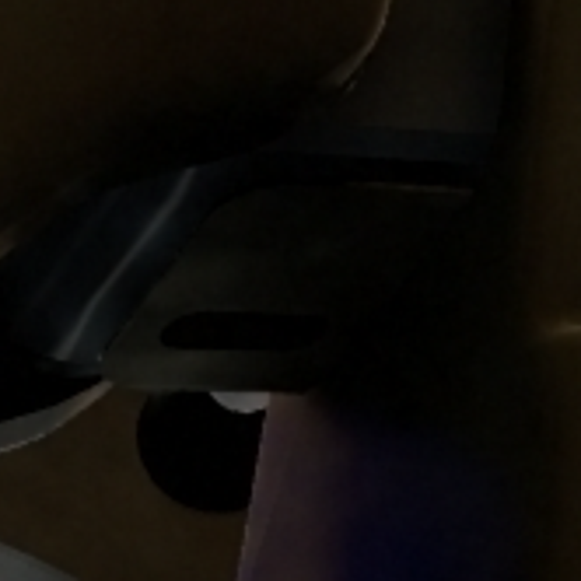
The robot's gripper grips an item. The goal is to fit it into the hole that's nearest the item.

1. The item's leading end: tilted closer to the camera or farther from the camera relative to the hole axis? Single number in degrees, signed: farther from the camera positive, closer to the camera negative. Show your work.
Leading end at x=234, y=387
10 mm back along its center line: x=308, y=289
If it were straight, that would be at x=257, y=310
The difference has a component of 40.2 px farther from the camera
At about 15.6 px/mm, that's 40.2 / 15.6 = 2.6 mm
Its rear end leans asin(2.6 / 10) = 15° that way, so its leading end points closer to the camera
So: -15
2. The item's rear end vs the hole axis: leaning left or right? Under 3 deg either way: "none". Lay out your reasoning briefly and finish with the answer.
Leading end at x=234, y=387
10 mm back along its center line: x=308, y=289
If it were straight, that would be at x=257, y=310
The difference has a component of 43.3 px right
At about 17.13 px/mm, that's 43.3 / 17.13 = 2.5 mm
Its rear end leans asin(2.5 / 10) = 14° that way, so its leading end points left
So: Right
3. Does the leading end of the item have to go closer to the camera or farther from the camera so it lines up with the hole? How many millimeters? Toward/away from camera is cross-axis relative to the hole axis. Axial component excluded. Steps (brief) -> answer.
Leading end at x=234, y=387, hole at x=217, y=435
Gap along the axis ≈ 6.8 mm
Pushed straight in, it lands at x=219, y=436
Its miss has a component of 0.8 px closer to the camera
Scale that way ≈ 15.26 px/mm
Offset = 0.8 / 15.26 = 0.1 mm
So: Farther, 0.1 mm
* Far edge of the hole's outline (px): x=239, y=363
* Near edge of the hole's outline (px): x=195, y=509
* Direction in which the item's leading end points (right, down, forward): [-0.50, 0.71, 0.50]
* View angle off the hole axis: 26 deg
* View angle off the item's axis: 44 deg
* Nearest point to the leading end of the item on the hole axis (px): x=232, y=386
